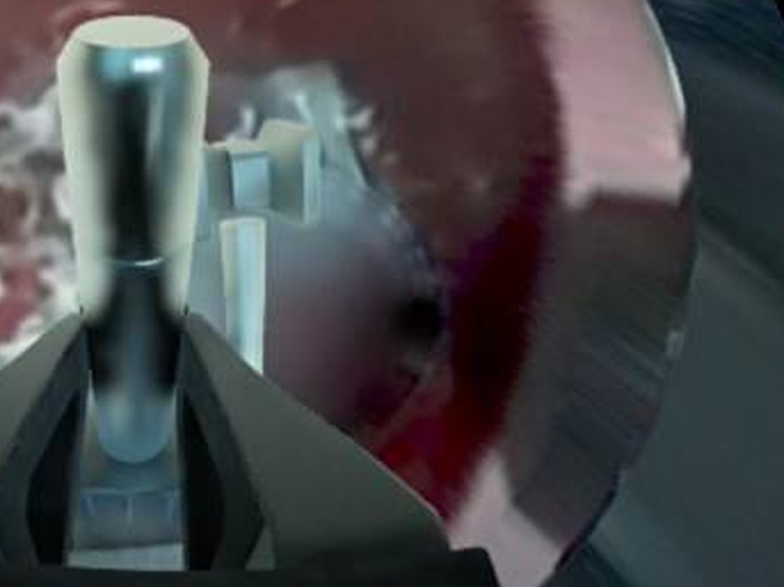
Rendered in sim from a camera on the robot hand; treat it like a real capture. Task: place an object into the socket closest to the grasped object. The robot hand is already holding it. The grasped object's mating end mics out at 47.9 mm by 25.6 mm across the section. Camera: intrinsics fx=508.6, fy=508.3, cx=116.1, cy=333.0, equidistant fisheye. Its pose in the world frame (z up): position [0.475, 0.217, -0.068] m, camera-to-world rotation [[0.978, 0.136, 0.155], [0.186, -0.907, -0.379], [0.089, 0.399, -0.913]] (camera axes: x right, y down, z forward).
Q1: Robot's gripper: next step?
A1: Swing the object's back end 3 degrees toward the camera, pivoting on its leading end. Twist it 9 degrees counterclockwise, as seen from its back end. Shift the object 4 mm right. Then slide it straight in.
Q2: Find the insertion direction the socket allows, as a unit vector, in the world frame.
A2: [0.21, -0.84, -0.51]
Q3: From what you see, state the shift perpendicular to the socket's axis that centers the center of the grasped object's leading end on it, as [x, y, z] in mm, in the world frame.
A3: [3.5, 0.4, 0.9]
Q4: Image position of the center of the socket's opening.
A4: [141, 506]
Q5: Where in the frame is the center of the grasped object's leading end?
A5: [132, 486]
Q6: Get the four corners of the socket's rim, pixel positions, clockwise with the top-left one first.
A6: [66, 472], [206, 461], [218, 539], [69, 552]
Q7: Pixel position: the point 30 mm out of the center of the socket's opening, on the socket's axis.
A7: [144, 479]
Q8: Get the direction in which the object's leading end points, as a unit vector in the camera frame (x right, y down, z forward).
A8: [0.02, 0.63, 0.78]
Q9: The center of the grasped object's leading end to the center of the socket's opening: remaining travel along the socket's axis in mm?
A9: Unclear at this size: roughly 6 to 26 mm. A closer look would settle it.
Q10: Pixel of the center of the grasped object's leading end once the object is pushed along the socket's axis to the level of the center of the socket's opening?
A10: [131, 505]
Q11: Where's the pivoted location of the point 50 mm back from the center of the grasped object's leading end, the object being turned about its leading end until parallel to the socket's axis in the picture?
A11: [137, 418]
